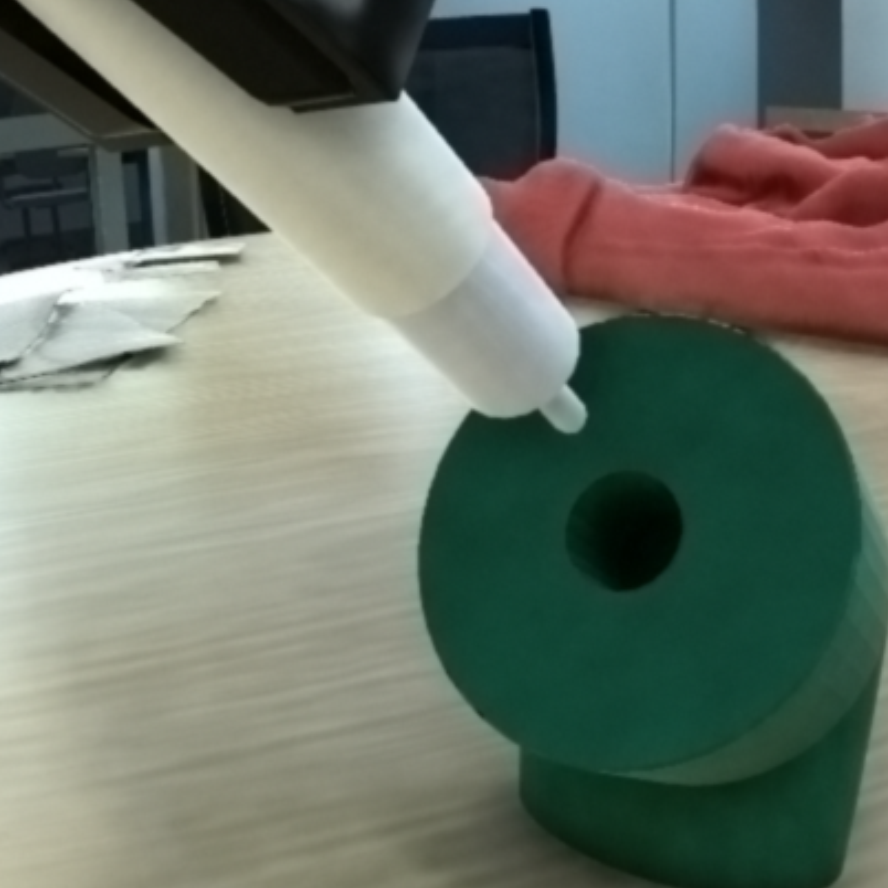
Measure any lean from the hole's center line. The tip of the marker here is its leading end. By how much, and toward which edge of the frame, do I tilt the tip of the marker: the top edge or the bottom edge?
8° toward the top edge

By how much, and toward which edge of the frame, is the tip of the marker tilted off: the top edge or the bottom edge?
8° toward the bottom edge

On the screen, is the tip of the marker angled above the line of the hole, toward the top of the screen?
No

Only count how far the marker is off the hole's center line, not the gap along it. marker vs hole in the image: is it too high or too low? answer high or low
high

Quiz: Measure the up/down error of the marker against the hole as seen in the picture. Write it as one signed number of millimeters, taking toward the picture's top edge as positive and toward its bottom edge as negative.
+7.0 mm

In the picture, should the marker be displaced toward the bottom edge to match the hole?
Yes

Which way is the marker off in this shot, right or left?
It's off to the left.
